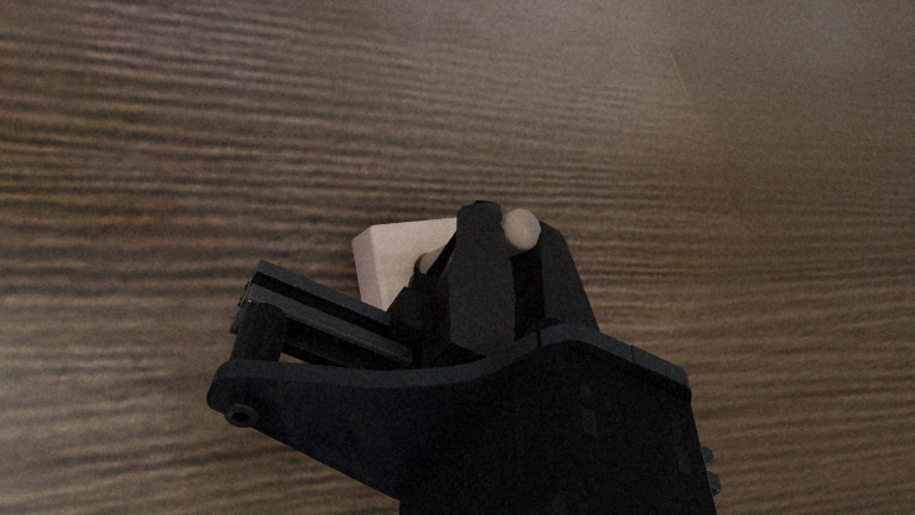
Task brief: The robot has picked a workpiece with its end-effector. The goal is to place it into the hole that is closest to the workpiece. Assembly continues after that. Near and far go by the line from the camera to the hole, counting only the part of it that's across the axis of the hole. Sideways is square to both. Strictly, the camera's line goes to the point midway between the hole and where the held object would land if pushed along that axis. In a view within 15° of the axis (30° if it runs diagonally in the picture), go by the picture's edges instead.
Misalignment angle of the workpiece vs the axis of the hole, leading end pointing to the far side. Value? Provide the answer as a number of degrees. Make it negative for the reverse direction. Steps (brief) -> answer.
If it were straight, the workpiece would be seen about 28° from end-on
It's seen about 24° from end-on
Its tail end leans 28 - 24 = 4° to the near side, so its leading end points to the far side
Answer: 4
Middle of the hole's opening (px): (431,271)
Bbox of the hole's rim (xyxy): [414, 252, 448, 289]
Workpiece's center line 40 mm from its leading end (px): (502,235)
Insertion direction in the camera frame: [-0.44, 0.21, 0.87]
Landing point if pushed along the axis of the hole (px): (430,271)
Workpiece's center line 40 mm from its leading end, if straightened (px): (510,232)
